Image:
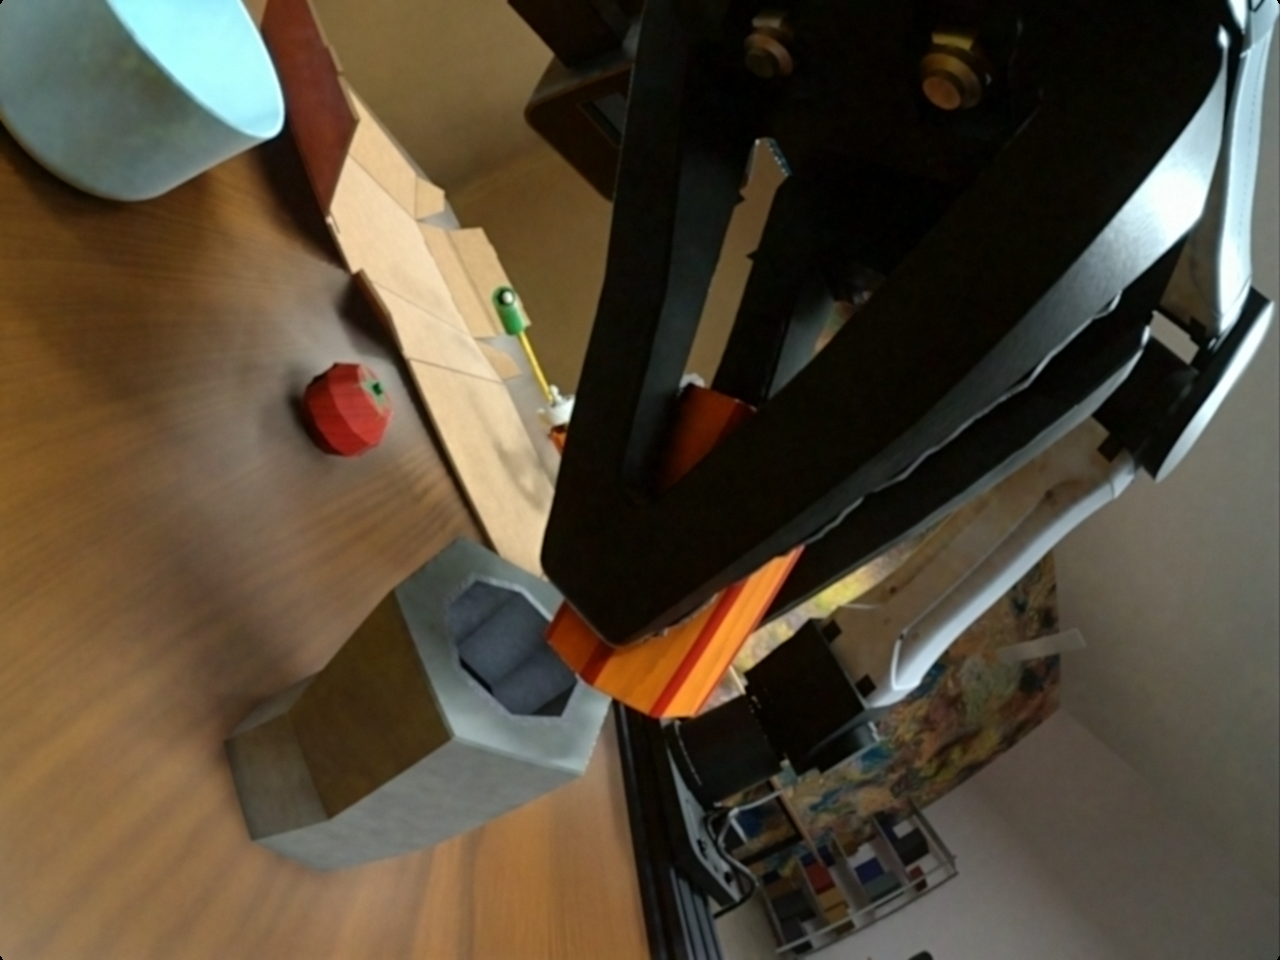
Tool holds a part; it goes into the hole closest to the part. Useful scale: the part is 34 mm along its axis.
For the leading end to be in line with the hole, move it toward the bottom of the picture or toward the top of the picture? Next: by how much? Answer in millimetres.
up, 10.5 mm
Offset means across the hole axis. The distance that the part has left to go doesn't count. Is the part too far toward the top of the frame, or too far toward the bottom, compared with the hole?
Too far toward the bottom
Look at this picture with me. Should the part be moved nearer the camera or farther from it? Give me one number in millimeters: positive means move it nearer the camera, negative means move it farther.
-4.5 mm
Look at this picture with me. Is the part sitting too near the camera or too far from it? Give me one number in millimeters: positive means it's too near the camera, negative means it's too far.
+4.5 mm
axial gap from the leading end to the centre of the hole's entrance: 15.4 mm
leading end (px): (622, 665)
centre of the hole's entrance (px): (516, 647)
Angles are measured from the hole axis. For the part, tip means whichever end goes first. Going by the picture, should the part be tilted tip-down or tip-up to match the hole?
tip-up
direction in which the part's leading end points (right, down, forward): [-0.49, 0.87, 0.05]
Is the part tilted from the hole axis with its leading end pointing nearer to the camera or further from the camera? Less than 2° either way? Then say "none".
nearer
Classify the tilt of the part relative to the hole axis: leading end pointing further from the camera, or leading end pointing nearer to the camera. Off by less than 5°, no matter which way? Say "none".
nearer
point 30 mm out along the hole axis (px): (665, 525)
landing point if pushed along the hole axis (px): (545, 717)
